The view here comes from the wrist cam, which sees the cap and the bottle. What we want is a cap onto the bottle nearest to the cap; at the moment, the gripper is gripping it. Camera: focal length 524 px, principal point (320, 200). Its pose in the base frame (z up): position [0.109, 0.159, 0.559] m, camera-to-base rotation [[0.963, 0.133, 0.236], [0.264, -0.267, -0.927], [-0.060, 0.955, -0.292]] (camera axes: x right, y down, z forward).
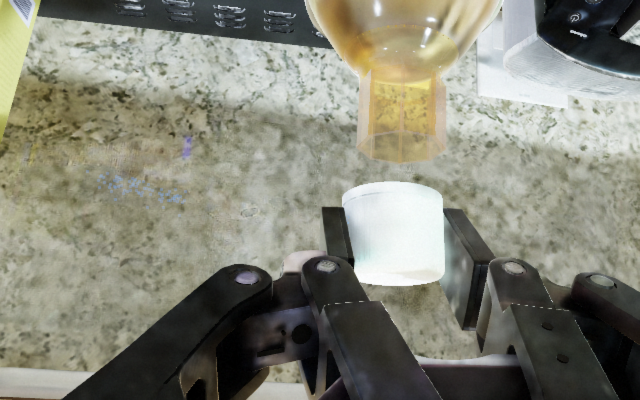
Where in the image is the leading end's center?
(391, 199)
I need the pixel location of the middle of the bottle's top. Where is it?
(400, 148)
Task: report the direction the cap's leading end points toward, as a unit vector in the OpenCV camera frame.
[0.06, -0.93, 0.36]
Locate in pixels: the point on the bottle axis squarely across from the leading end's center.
(399, 187)
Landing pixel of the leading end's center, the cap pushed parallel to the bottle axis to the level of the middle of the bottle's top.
(392, 163)
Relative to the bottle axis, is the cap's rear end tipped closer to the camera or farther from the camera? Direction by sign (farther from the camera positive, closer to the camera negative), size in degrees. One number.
-4
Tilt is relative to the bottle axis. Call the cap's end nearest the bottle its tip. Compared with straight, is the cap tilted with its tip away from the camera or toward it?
It's tilted with its tip away from the camera.
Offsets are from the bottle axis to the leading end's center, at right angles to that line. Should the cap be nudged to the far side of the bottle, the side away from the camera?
No
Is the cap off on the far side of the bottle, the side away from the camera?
Yes
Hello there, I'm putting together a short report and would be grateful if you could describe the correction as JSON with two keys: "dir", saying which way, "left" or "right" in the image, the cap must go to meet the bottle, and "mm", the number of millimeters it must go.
{"dir": "right", "mm": 2.5}
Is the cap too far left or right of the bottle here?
left
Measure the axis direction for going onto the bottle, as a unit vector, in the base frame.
[0.00, 0.00, -1.00]
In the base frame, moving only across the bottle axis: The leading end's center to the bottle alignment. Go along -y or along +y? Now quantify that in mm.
12.1 mm +y
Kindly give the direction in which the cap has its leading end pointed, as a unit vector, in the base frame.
[0.02, -0.07, -1.00]
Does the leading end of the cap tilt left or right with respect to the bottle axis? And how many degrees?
1° left
